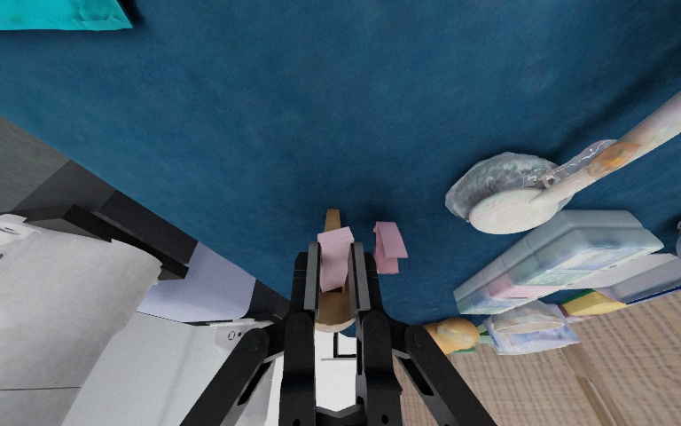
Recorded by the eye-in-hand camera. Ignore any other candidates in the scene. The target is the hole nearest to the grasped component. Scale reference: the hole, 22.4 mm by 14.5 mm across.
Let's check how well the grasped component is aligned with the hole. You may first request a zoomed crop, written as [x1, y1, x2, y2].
[300, 220, 400, 320]
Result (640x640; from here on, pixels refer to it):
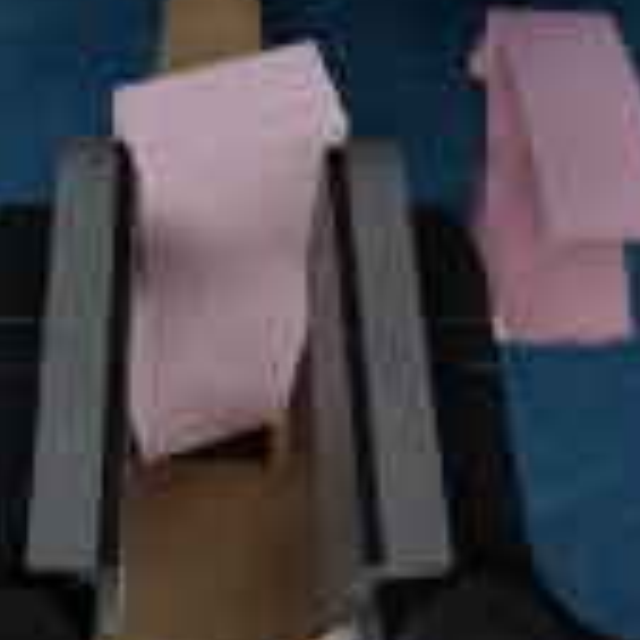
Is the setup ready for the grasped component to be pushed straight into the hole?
Not yet. Roll the grasped component 19 degrees clockwise, as seen from its rear end. Then guide it straight in.
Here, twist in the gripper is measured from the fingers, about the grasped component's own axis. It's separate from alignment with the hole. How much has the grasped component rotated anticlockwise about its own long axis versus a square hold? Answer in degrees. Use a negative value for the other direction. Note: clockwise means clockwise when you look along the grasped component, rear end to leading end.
17
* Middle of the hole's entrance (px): (201, 404)
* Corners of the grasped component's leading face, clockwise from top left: (122, 382), (256, 341), (283, 418), (144, 462)
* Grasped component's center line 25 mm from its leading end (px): (210, 329)
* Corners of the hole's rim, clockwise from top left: (119, 348), (286, 352), (287, 462), (112, 458)
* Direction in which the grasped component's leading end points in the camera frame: [-0.07, 0.59, 0.80]
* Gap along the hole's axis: 1 mm
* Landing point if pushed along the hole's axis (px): (202, 402)
